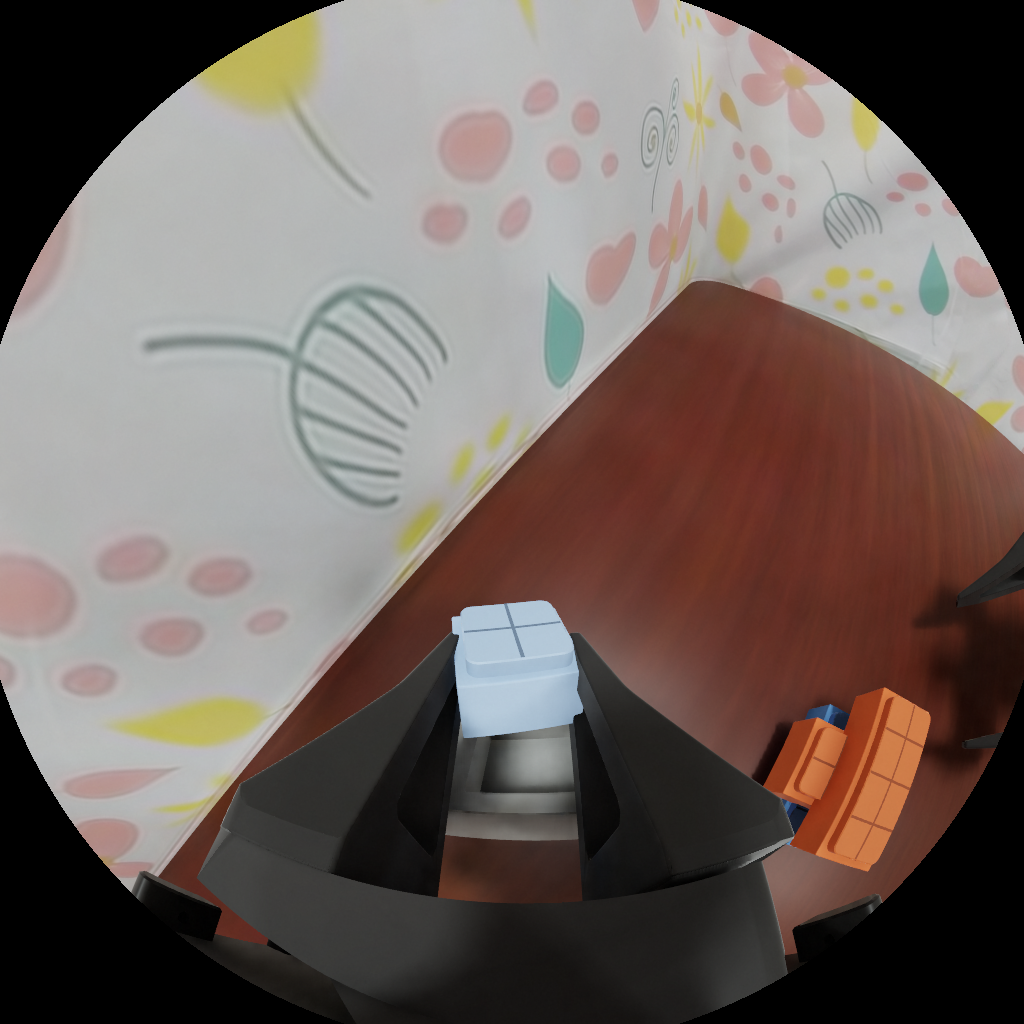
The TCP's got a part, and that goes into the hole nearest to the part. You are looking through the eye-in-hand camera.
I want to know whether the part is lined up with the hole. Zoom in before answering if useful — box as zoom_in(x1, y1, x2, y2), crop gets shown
zoom_in(410, 570, 700, 860)
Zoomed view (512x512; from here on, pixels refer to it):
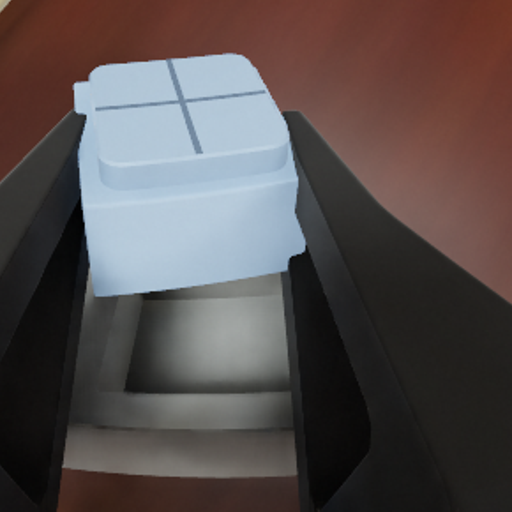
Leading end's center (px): (182, 217)
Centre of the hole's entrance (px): (201, 319)

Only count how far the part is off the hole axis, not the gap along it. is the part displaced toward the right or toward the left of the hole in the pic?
toward the right
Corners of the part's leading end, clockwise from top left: (82, 168), (250, 150), (303, 267), (94, 297)

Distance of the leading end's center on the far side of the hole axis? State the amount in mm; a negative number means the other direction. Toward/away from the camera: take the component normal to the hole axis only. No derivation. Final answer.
6.7

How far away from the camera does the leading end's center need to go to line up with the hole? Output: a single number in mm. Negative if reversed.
-6.7
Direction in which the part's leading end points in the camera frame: [0.01, 0.96, 0.28]

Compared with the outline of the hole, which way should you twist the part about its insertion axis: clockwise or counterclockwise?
Twist it clockwise.

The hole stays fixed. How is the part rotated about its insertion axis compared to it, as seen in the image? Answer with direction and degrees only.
counterclockwise 16.7 degrees

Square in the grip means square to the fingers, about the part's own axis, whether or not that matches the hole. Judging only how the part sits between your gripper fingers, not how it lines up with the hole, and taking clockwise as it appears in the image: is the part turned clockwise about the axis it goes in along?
No

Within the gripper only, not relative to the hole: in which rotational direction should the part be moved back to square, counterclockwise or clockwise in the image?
Clockwise
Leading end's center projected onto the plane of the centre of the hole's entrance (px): (202, 291)
